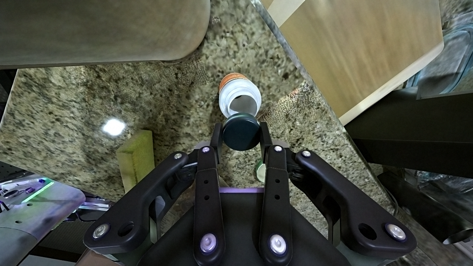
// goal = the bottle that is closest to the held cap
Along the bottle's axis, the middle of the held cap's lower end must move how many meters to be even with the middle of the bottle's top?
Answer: Hard to tell at this size: probably 0.0000 to 0.0150 m. A closer look would help.
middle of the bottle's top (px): [243, 109]
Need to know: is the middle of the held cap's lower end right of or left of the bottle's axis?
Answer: left
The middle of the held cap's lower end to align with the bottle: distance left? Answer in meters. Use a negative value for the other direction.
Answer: -0.0088
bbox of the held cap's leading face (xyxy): [222, 112, 260, 143]
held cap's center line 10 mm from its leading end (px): [241, 134]
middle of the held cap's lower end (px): [241, 129]
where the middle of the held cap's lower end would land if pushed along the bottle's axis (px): [240, 127]
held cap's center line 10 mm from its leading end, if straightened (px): [242, 133]
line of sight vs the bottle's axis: 21 degrees
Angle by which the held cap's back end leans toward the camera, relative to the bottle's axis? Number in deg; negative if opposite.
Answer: -3
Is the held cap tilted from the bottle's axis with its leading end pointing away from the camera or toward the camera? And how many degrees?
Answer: toward, 3 degrees
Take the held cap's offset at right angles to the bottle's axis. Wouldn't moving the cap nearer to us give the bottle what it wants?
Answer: Yes
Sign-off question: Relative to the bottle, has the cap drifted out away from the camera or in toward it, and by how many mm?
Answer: Out away from the camera, 19.1 mm
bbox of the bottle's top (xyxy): [228, 93, 258, 122]
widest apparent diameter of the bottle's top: 31 px
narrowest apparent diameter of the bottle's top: 29 px
